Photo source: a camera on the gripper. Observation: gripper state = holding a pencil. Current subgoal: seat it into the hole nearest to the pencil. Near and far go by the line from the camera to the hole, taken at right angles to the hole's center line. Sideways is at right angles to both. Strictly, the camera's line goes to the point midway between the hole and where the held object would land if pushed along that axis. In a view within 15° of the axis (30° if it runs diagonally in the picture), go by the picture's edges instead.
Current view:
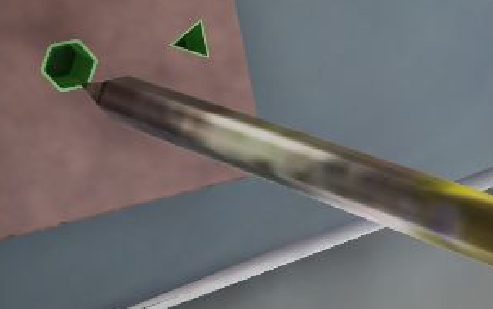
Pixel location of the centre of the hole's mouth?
[69, 65]
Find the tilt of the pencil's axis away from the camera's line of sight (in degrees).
23°
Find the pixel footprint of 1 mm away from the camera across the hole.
6.6
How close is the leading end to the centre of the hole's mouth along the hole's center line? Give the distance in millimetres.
Unclear from nearly end-on: about 0 to 17 mm. A look from the side would settle it.
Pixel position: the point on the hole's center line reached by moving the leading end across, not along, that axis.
[77, 69]
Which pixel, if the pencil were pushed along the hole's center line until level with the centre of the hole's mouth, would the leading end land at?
[74, 80]
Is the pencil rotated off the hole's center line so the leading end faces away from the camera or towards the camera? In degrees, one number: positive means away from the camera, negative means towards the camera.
-7
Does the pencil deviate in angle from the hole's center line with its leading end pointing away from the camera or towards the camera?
towards
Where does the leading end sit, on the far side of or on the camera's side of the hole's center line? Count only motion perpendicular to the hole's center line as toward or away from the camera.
far side
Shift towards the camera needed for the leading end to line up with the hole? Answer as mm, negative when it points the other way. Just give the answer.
+1.8
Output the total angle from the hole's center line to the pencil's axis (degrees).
8°
